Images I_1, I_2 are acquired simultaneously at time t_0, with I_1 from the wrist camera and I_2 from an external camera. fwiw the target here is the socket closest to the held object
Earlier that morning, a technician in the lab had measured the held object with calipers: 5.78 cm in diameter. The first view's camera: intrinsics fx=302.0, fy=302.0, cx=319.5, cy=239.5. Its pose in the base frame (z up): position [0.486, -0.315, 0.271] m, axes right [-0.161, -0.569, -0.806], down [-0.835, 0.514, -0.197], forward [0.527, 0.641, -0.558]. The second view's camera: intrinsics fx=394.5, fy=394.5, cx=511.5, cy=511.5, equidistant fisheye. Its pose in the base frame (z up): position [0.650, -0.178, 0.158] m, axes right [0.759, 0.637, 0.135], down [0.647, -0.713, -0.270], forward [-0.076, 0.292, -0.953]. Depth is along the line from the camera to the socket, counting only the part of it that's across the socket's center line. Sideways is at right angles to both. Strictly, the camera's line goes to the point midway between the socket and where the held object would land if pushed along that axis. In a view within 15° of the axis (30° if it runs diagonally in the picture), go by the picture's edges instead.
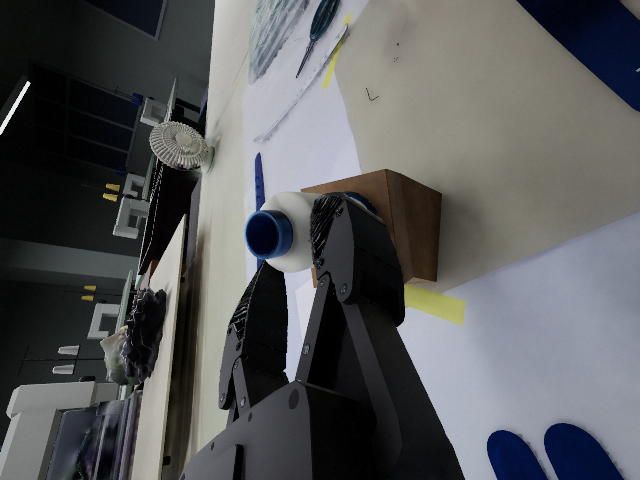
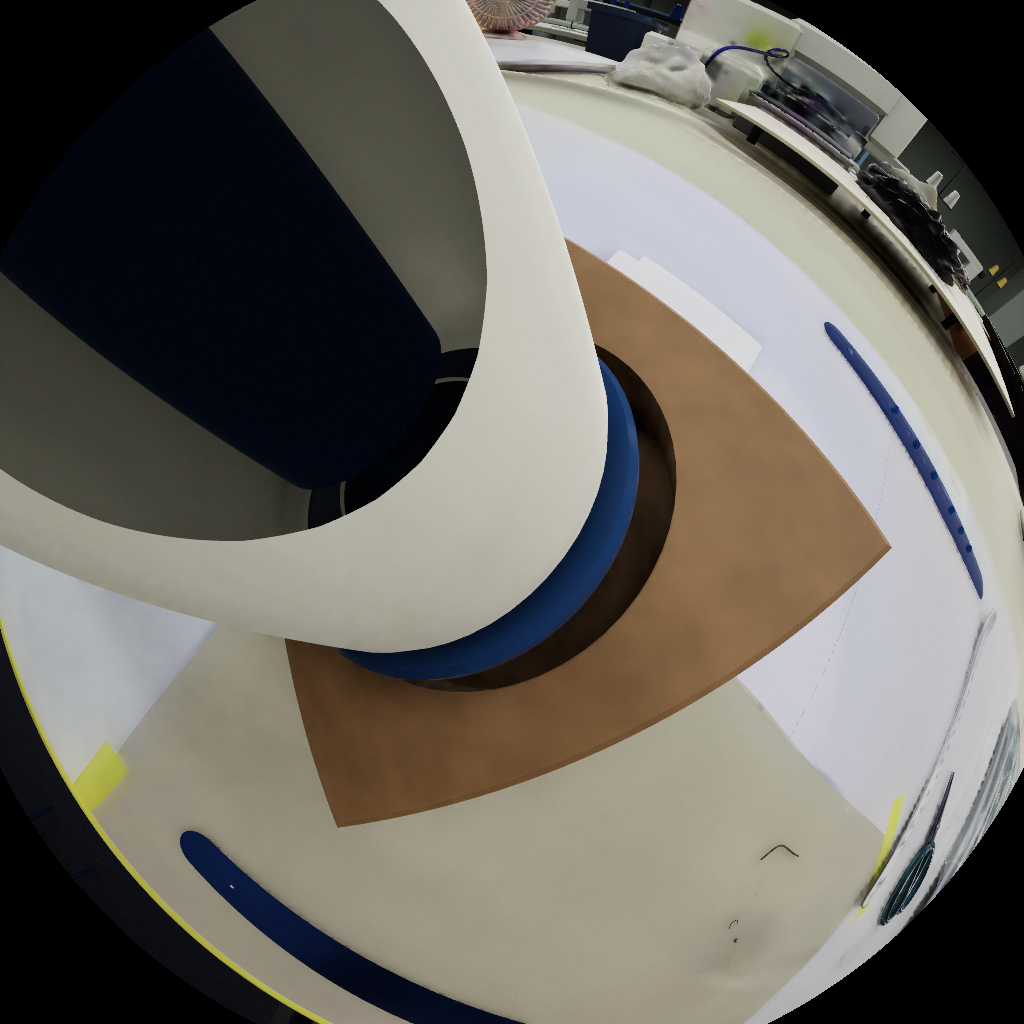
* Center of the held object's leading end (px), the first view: (348, 226)
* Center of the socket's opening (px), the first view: (346, 226)
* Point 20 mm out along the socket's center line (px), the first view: (336, 227)
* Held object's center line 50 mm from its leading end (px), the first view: (318, 229)
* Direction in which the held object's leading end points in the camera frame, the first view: [0.53, -0.09, 0.84]
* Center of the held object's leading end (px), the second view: (435, 474)
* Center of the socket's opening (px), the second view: (460, 475)
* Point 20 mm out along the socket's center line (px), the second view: (383, 396)
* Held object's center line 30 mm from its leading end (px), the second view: (290, 335)
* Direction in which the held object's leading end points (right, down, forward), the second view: [0.33, 0.38, 0.86]
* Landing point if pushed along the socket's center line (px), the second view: (443, 482)
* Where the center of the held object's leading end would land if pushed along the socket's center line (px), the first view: (349, 226)

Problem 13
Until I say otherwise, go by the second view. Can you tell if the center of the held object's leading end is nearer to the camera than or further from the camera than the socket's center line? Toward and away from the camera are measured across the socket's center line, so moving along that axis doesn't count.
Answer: Further

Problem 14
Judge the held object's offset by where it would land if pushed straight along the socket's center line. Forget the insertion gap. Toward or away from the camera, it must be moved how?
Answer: Toward the camera

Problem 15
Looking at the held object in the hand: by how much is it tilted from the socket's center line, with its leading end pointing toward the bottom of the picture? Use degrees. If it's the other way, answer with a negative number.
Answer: 0

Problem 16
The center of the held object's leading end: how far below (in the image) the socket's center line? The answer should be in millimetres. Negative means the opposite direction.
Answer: 2

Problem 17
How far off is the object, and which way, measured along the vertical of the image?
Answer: 2 mm toward the bottom
